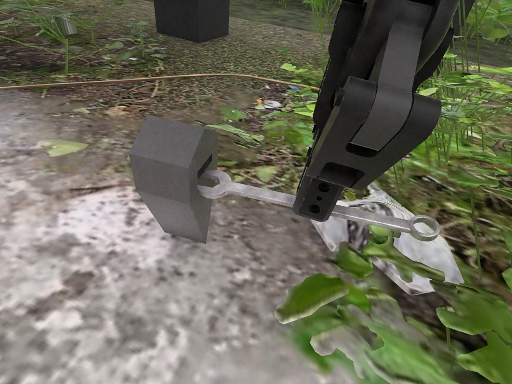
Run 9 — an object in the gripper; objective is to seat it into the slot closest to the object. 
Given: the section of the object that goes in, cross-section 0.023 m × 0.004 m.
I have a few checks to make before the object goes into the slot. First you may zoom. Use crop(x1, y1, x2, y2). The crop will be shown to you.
crop(150, 70, 340, 260)
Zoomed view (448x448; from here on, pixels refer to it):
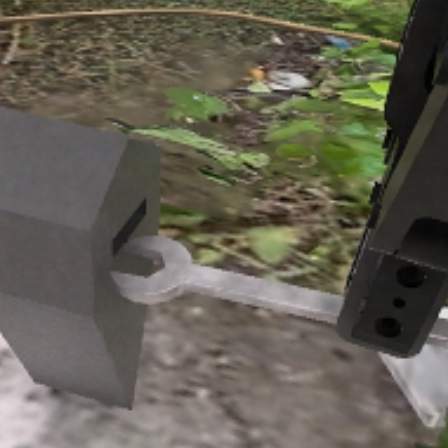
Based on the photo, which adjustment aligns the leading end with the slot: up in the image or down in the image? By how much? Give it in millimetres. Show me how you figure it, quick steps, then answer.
Leading end at (117, 260), slot at (130, 226)
Gap along the axis ≈ 2.1 mm
Pushed straight in, it lands at (110, 259)
Its miss has a component of 36.1 px down in the image
Scale that way ≈ 3.48 px/mm
Offset = 36.1 / 3.48 = 10.4 mm
=> Up, 10.4 mm
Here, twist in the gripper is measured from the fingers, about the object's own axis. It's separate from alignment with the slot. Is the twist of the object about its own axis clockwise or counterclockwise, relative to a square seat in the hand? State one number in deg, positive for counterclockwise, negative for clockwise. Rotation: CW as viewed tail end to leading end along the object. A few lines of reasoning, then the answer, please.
Across its leading end, its midline runs from (106, 279) to (127, 243)
Square in the fingers, that would run from (106, 276) to (127, 246)
So it's rolled about 8° counterclockwise
=> +8
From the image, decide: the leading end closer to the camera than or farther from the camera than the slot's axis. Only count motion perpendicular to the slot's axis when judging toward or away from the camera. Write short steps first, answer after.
Leading end at (117, 260), slot at (130, 226)
Gap along the axis ≈ 2.1 mm
Pushed straight in, it lands at (110, 259)
Its miss has a component of 11.3 px closer to the camera
Scale that way ≈ 1.18 px/mm
Offset = 11.3 / 1.18 = 9.6 mm
=> Closer
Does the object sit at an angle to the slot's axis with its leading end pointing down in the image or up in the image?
Down
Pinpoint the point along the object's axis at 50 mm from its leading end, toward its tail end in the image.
(291, 299)
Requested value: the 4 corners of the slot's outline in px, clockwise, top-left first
(146, 196), (146, 214), (112, 259), (111, 241)
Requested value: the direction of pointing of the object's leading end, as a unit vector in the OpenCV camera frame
[-0.97, -0.21, 0.15]
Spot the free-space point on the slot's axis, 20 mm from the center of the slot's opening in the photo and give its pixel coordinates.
(194, 242)
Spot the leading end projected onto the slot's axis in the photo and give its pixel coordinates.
(136, 228)
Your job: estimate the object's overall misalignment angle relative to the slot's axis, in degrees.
2 degrees
